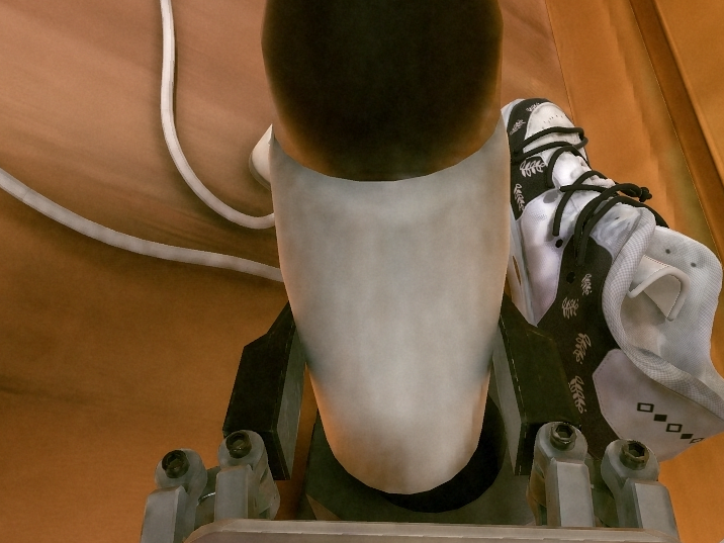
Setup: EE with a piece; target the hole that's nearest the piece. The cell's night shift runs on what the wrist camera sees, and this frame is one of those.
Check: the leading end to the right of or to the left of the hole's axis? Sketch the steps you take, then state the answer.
Leading end at x=402, y=420, hole at x=426, y=432
Gap along the axis ≈ 8.5 mm
Pushed straight in, it lands at x=403, y=431
Its miss has a component of 23.9 px left
Scale that way ≈ 2.74 px/mm
Offset = 23.9 / 2.74 = 8.7 mm
Final answer: left
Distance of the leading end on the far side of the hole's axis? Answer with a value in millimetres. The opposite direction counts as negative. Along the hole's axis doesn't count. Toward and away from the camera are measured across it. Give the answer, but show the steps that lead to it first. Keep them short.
Leading end at x=402, y=420, hole at x=426, y=432
Gap along the axis ≈ 8.5 mm
Pushed straight in, it lands at x=403, y=431
Its miss has a component of 1.7 px to the far side
Scale that way ≈ 2.59 px/mm
Offset = 1.7 / 2.59 = 0.7 mm
Final answer: 0.7
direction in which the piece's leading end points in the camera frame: [0.09, 0.67, 0.73]
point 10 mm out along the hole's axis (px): x=427, y=420
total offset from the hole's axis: 8.7 mm
